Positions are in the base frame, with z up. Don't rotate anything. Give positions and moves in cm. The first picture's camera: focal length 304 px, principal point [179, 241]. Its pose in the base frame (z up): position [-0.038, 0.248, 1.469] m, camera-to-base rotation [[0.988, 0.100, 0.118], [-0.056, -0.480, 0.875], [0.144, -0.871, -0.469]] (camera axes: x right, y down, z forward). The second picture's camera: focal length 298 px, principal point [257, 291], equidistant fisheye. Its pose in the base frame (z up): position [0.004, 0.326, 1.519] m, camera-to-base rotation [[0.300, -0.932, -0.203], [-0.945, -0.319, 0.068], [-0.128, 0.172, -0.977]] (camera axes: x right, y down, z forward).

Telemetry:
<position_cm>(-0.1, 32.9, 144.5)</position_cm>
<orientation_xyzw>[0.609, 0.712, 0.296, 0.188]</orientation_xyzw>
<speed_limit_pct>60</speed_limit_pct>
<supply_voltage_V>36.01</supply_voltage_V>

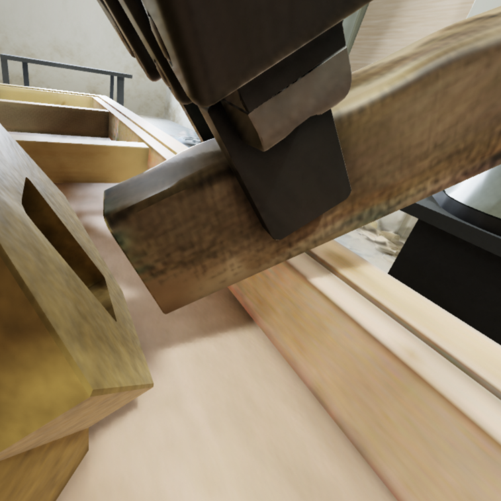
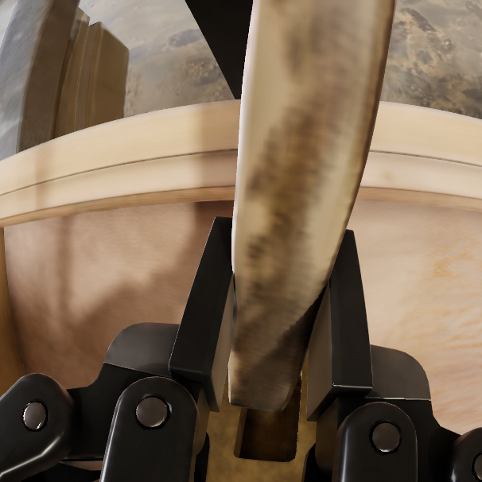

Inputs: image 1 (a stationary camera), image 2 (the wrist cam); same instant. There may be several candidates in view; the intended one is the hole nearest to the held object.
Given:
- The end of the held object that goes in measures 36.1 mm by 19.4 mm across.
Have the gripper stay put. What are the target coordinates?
(-0.1, 32.9, 144.5)

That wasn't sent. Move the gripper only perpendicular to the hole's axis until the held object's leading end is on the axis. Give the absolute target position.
(-0.6, 32.5, 145.5)
